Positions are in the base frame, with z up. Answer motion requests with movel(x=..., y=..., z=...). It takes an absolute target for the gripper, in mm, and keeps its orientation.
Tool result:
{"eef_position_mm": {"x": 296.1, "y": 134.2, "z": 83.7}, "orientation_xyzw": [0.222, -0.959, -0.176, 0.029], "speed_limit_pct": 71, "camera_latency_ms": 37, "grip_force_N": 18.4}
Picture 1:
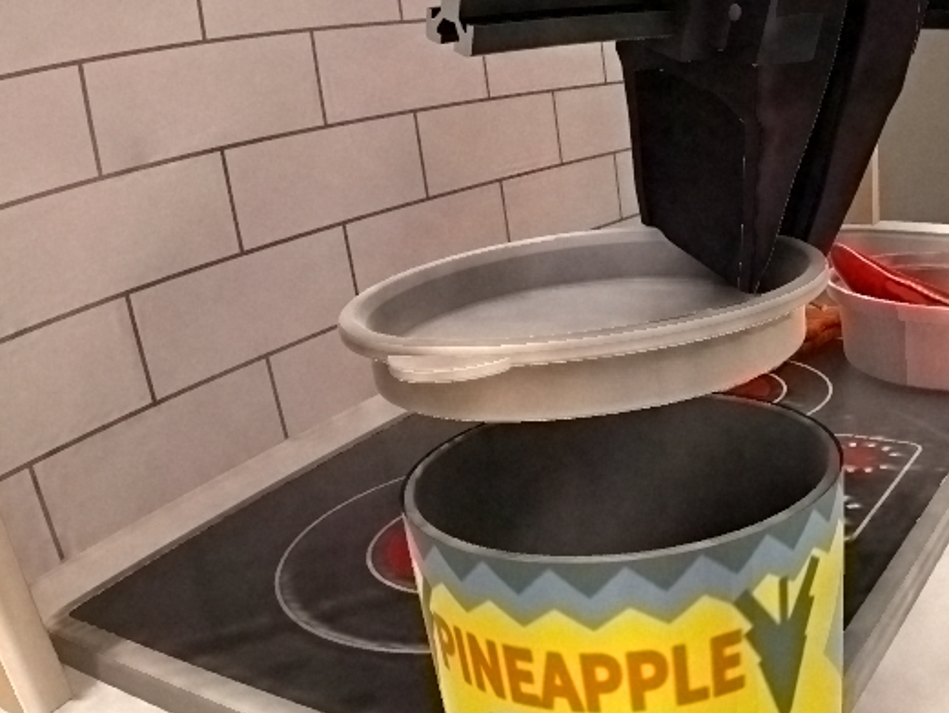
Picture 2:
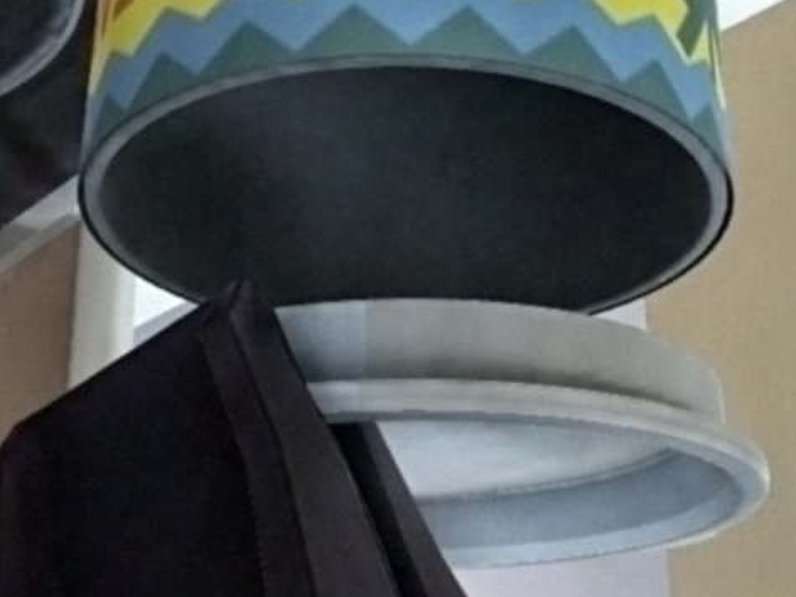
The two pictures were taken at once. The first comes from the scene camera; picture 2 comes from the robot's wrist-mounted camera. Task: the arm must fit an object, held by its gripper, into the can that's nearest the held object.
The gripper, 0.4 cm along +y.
movel(x=296.1, y=138.2, z=83.7)
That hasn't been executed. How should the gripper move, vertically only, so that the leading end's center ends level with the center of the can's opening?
movel(x=296.1, y=134.2, z=66.1)
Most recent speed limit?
71%
